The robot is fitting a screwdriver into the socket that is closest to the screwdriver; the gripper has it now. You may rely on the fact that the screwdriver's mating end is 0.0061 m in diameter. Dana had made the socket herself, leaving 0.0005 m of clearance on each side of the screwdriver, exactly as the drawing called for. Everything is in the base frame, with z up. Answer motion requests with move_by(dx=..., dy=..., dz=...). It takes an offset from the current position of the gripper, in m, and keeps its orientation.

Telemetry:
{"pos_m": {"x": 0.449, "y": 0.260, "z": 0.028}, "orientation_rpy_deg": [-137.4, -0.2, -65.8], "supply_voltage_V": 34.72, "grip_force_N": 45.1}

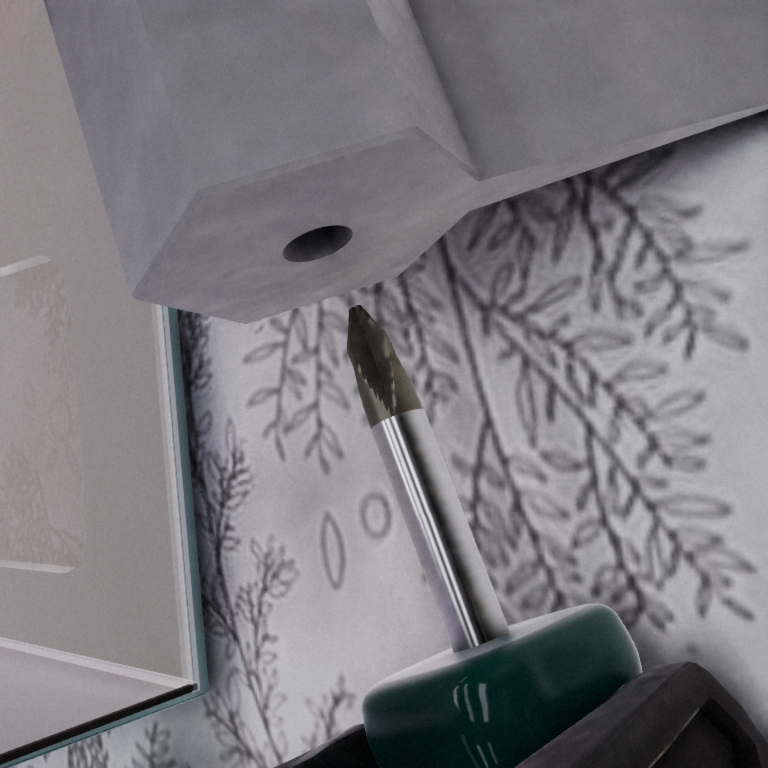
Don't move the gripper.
move_by(dx=0.000, dy=0.000, dz=0.000)
